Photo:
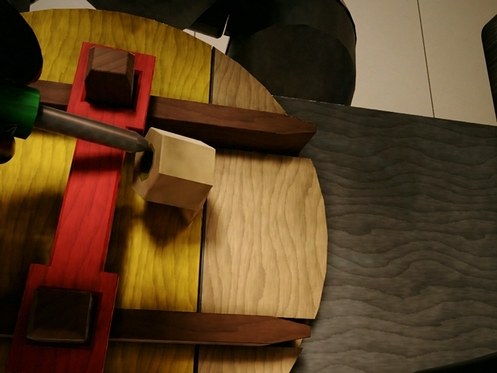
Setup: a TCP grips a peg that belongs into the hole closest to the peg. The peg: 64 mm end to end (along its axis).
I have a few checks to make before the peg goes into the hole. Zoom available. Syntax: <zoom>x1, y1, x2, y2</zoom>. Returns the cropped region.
<zoom>40, 80, 190, 230</zoom>
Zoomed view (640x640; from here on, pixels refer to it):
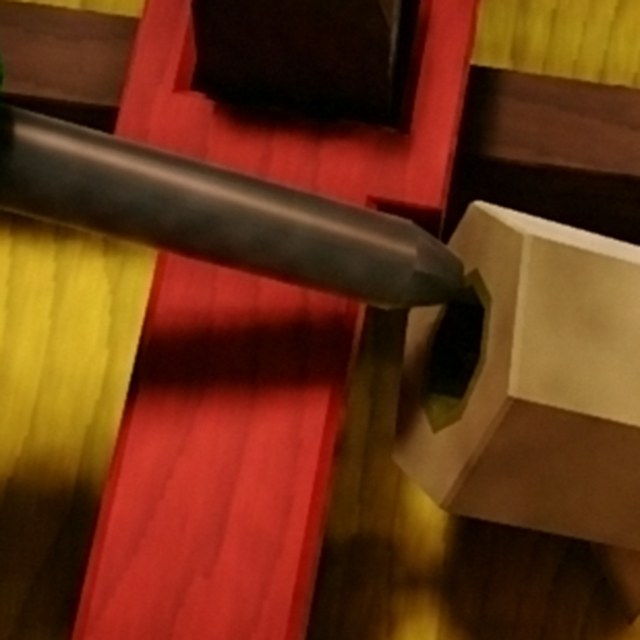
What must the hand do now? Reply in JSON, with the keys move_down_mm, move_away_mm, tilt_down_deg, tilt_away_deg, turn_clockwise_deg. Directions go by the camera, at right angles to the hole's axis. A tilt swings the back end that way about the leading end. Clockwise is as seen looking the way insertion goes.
{"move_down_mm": 5.7, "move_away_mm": 0.6, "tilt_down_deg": 1, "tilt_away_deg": 1, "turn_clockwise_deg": 0}
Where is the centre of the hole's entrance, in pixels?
(455, 351)
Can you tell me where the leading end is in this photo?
(455, 280)
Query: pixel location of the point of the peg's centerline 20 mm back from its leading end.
(218, 215)
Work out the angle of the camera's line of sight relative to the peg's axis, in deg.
69
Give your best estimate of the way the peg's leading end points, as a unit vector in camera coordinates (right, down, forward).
[0.81, 0.21, 0.55]
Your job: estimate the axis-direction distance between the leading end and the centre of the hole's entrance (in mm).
1.7
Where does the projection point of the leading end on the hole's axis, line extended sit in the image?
(436, 346)
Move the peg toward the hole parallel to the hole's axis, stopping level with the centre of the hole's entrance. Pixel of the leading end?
(474, 285)
